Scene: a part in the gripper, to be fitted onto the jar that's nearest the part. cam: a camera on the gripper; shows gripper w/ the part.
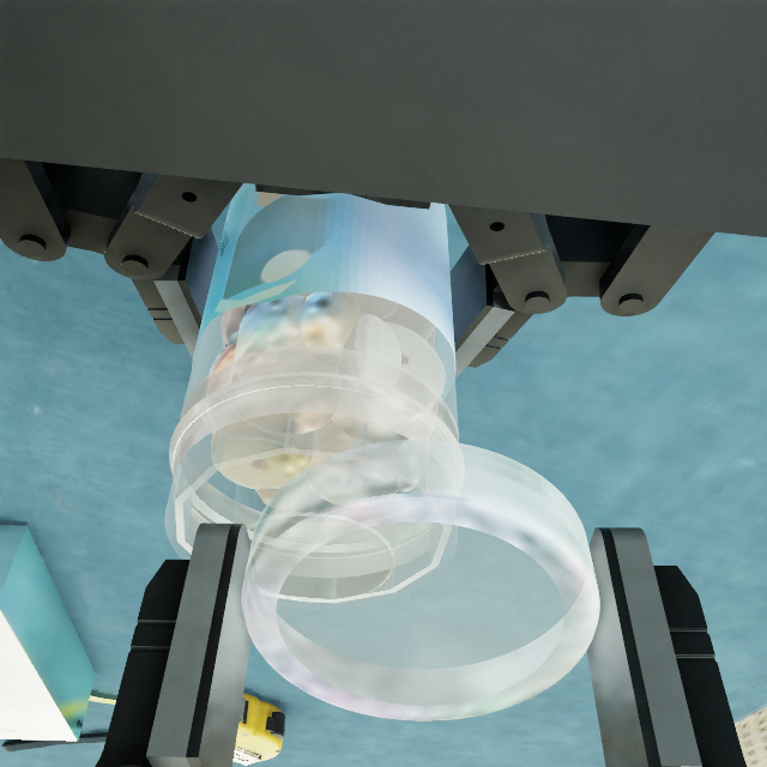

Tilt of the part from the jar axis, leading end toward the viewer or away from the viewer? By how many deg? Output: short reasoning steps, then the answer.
If it were straight, the part would be seen about 59° from end-on
It's seen about 49° from end-on
Its rear end leans 59 - 49 = 10° toward the viewer, so its leading end points away from the viewer
So: 10° away
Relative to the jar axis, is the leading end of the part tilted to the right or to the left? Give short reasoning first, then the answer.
Leading end at (418, 568)
10 mm back along its center line: (418, 617)
If it were straight, that would be at (420, 624)
The difference has a component of 2.5 px to the left
At about 6.38 px/mm, that's 2.5 / 6.38 = 0.4 mm
Its rear end leans asin(0.4 / 10) = 2° that way, so its leading end points to the right
So: right
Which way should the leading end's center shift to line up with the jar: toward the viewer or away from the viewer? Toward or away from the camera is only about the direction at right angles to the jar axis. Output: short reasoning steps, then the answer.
Leading end at (418, 568), jar at (308, 536)
Gap along the axis ≈ 9.0 mm
Pushed straight on, it lands at (417, 522)
Its miss has a component of 16.9 px toward the viewer
Scale that way ≈ 3.19 px/mm
Offset = 16.9 / 3.19 = 5.3 mm
So: away
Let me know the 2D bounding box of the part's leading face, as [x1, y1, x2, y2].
[251, 440, 589, 668]
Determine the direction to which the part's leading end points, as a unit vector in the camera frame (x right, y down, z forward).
[0.04, -0.59, 0.81]
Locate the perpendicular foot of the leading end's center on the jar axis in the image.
(304, 582)
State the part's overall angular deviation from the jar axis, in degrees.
10
